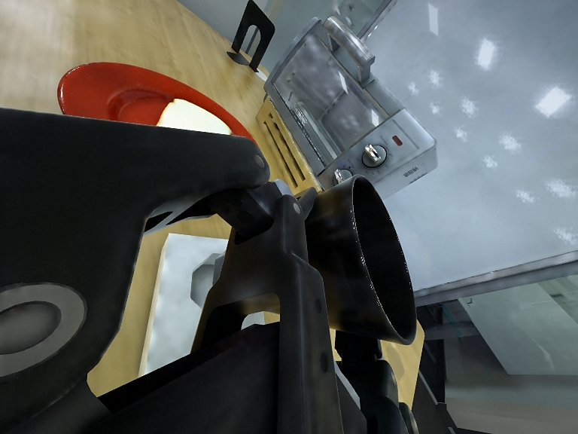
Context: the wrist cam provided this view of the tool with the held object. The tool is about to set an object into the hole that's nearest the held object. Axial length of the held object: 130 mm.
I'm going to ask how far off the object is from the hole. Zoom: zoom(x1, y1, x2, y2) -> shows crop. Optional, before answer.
zoom(40, 70, 400, 430)
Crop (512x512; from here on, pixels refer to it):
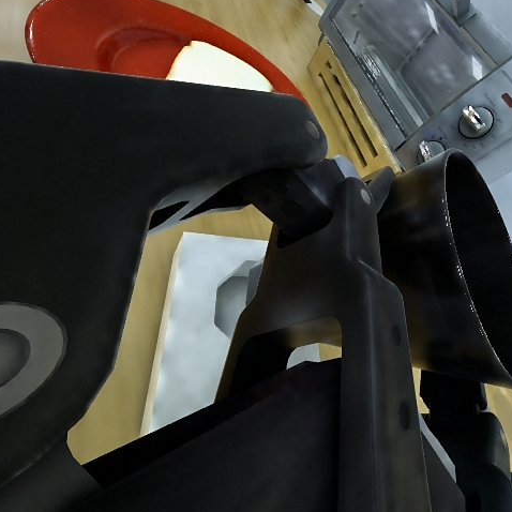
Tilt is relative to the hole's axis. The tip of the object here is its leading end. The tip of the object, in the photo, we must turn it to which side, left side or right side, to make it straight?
right
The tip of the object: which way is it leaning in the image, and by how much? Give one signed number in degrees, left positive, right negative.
9.9°
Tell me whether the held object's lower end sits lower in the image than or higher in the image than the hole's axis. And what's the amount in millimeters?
6.2 mm higher
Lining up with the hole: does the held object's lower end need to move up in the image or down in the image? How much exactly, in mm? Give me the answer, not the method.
6.2 mm down
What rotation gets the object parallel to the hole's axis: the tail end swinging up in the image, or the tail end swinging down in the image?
up
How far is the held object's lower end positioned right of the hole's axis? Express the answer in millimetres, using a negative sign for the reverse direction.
7.2
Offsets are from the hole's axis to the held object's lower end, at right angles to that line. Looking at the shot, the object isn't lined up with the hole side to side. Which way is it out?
Right
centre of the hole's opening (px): (262, 301)
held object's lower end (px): (283, 288)
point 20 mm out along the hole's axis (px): (275, 292)
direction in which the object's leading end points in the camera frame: [-0.74, 0.29, 0.61]
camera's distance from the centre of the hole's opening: 18.5 cm
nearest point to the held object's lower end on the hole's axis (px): (270, 295)
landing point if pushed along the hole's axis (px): (274, 294)
